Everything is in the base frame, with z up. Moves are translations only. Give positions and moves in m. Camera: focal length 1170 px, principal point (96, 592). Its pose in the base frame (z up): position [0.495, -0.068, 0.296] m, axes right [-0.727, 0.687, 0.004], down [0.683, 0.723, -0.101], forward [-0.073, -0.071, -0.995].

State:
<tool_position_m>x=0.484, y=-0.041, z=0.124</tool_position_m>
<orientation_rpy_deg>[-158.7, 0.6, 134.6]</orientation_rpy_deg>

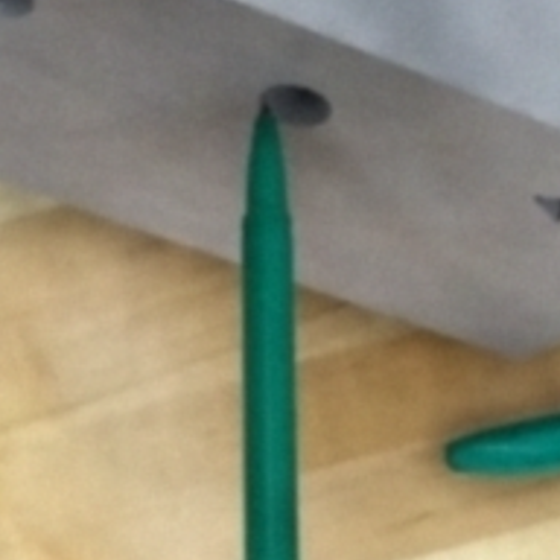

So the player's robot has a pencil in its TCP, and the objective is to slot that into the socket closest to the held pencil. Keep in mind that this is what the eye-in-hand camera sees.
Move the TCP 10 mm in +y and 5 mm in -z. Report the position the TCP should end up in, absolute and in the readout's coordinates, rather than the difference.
x=0.484, y=-0.031, z=0.119
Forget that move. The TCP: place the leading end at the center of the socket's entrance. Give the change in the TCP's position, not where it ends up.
x=-0.003, y=0.004, z=0.001
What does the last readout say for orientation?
[-158.7, 0.6, 134.6]
